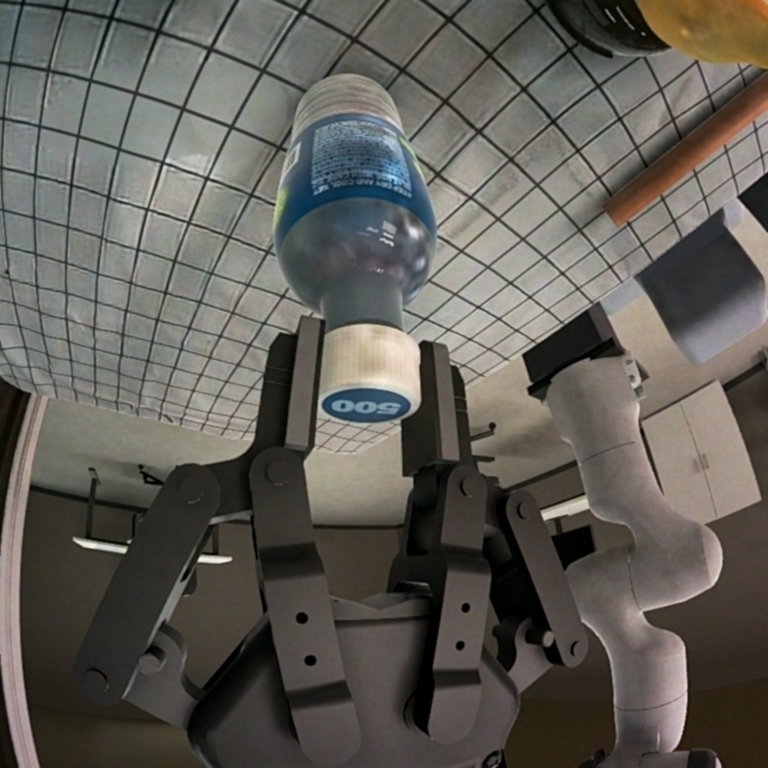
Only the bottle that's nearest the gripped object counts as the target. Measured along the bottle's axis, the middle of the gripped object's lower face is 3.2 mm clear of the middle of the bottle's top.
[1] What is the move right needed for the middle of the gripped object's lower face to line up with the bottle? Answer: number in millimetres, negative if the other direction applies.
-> 0
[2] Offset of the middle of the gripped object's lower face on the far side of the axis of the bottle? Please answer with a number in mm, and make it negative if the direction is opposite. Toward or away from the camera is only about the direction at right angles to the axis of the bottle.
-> 0
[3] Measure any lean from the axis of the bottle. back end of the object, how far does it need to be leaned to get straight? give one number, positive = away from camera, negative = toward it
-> -3°
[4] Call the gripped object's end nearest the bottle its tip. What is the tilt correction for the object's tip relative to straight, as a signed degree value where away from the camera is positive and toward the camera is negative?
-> +3°
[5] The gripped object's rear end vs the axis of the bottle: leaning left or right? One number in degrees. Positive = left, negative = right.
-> +5
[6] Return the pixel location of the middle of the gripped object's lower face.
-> x=366, y=354
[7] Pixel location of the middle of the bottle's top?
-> x=364, y=344
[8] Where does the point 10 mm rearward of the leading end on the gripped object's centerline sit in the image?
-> x=366, y=384
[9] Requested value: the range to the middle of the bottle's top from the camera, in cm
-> 11.5 cm
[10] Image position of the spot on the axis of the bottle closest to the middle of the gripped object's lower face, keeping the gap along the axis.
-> x=365, y=353
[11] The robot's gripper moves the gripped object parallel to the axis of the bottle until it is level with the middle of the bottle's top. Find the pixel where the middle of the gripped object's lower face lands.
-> x=365, y=345
